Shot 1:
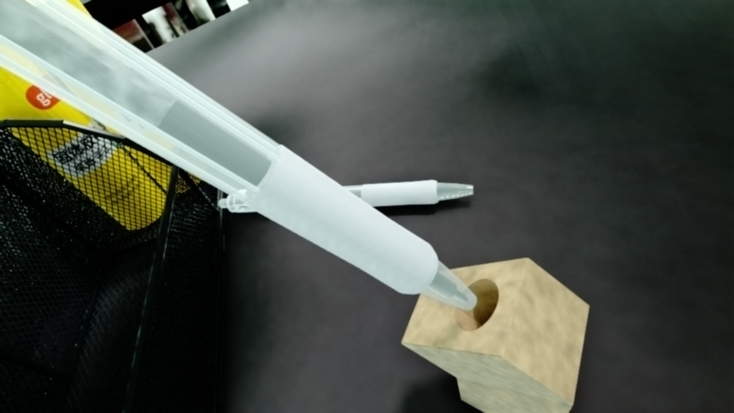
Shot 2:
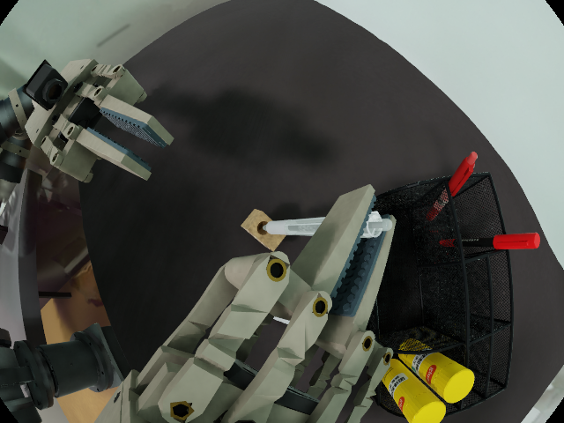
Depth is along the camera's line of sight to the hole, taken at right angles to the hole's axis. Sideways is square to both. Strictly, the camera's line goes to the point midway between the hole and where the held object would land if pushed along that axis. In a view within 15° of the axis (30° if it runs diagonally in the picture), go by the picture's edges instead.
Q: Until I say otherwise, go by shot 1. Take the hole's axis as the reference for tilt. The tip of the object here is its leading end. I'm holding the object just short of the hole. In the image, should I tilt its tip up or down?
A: Down
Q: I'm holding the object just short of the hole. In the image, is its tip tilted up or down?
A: Up
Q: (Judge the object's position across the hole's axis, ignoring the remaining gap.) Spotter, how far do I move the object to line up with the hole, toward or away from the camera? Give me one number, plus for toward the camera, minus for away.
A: -0.7 mm
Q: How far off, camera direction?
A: 0.7 mm too close to the camera.
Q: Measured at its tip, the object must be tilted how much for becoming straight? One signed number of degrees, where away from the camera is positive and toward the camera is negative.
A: -11°
